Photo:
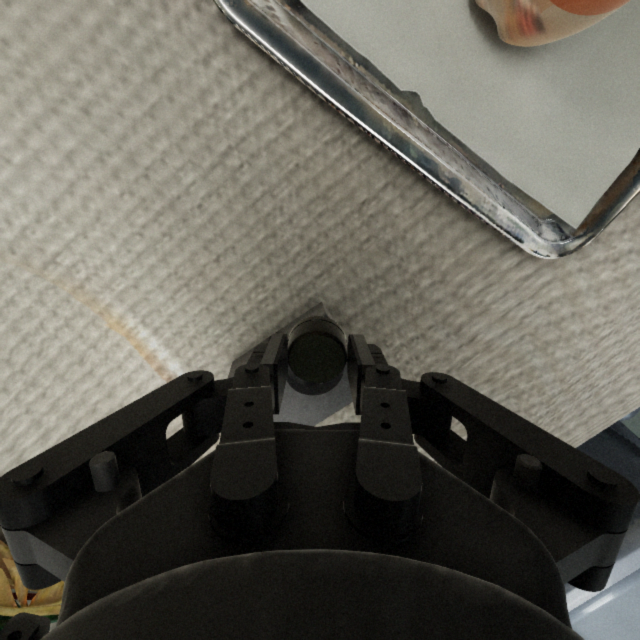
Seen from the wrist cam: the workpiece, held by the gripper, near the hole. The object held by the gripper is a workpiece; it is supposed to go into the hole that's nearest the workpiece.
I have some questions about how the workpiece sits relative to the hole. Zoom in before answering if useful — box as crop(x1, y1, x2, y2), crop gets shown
crop(200, 230, 440, 470)
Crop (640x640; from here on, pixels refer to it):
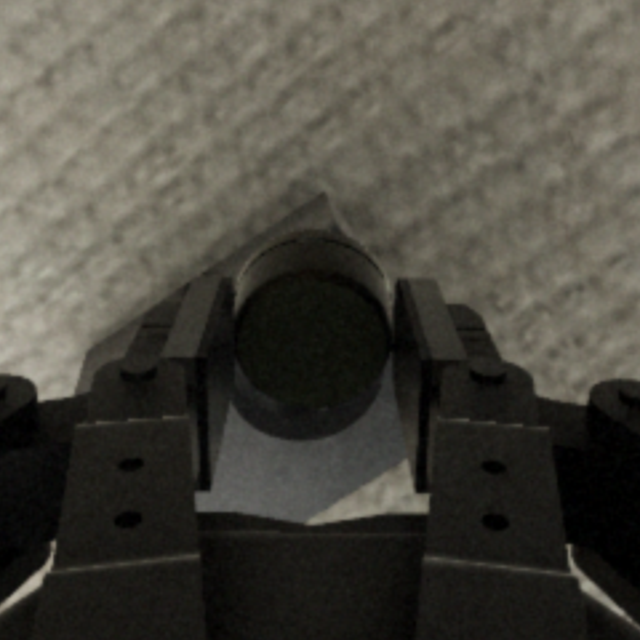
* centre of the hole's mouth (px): (305, 372)

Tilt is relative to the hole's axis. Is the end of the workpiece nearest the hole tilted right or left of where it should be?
right

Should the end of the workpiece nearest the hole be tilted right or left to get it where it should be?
left
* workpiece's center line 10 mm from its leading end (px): (312, 323)

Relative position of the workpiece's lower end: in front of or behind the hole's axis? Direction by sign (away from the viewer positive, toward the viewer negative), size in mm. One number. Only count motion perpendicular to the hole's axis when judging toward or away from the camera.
-22
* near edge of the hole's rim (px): (288, 300)
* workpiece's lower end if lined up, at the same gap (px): (309, 393)
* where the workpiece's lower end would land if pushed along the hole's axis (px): (308, 280)
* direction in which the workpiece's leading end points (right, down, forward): [0.01, -0.43, 0.90]
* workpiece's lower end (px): (313, 297)
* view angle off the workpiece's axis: 29°

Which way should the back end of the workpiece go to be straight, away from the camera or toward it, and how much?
Toward the camera, 4 degrees.
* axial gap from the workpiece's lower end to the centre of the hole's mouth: 9 mm
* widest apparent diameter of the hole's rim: 160 px
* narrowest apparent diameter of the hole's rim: 141 px
